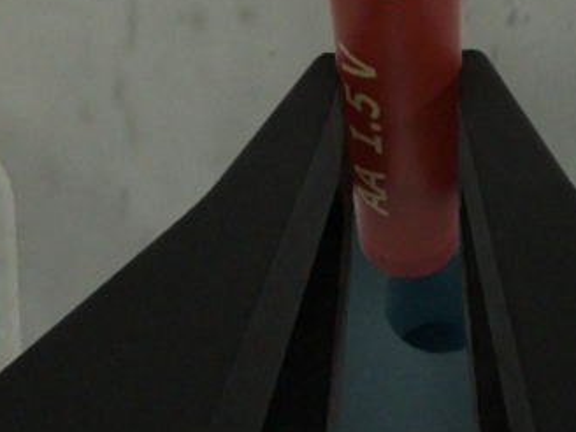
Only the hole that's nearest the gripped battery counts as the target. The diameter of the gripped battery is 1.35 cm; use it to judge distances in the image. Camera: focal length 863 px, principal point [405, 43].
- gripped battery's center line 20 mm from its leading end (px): [404, 142]
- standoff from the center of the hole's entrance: 22.8 mm
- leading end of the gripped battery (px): [409, 238]
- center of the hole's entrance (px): [438, 299]
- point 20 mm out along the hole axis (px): [438, 228]
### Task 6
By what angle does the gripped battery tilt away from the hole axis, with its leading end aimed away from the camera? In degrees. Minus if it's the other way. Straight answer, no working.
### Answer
-1
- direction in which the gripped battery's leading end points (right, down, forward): [0.04, 0.73, 0.69]
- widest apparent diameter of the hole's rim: 112 px
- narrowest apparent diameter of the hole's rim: 102 px
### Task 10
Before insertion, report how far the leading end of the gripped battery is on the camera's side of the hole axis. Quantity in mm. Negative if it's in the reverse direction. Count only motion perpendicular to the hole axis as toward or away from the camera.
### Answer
3.3
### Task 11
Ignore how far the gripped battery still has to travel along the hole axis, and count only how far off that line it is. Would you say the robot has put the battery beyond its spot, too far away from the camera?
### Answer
No
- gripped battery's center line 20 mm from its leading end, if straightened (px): [405, 145]
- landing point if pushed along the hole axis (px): [413, 320]
